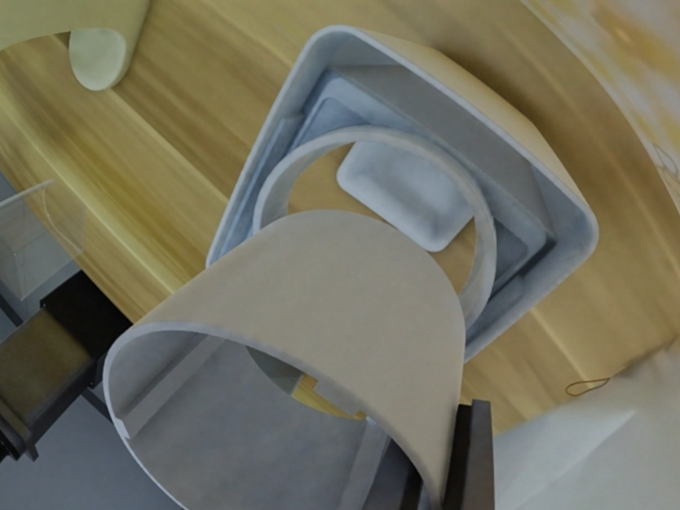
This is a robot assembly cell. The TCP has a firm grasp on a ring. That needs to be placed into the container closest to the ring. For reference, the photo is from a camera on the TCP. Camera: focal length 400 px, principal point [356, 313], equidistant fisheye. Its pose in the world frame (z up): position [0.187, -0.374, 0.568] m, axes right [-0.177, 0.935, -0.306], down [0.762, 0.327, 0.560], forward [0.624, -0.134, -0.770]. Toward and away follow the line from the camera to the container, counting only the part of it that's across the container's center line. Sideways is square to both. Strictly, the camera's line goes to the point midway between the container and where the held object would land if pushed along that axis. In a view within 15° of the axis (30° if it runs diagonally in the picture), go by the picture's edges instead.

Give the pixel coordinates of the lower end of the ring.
[337, 332]
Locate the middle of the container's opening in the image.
[368, 255]
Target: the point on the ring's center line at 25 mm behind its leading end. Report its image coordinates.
[309, 380]
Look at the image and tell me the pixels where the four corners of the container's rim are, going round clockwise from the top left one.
[326, 18], [606, 234], [394, 413], [203, 278]
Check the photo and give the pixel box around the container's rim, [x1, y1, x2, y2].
[203, 18, 606, 413]
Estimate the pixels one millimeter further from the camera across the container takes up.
2.6
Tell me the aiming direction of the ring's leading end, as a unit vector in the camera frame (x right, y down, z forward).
[0.27, -0.49, 0.82]
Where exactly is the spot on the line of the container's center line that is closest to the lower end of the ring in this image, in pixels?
[354, 278]
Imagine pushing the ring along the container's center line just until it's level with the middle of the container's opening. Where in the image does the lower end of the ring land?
[352, 307]
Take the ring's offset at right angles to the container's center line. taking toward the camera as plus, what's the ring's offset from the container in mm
-22 mm
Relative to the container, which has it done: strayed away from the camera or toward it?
away
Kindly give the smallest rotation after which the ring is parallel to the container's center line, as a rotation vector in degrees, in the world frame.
[1, 5, 0]
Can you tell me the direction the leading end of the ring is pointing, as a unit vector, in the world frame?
[0.09, -0.02, -1.00]
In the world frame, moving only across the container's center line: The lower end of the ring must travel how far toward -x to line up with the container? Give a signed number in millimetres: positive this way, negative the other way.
+22
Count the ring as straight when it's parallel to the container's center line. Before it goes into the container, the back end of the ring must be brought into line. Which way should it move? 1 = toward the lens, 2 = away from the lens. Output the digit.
2
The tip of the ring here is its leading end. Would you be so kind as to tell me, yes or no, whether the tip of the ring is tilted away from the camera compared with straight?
Yes
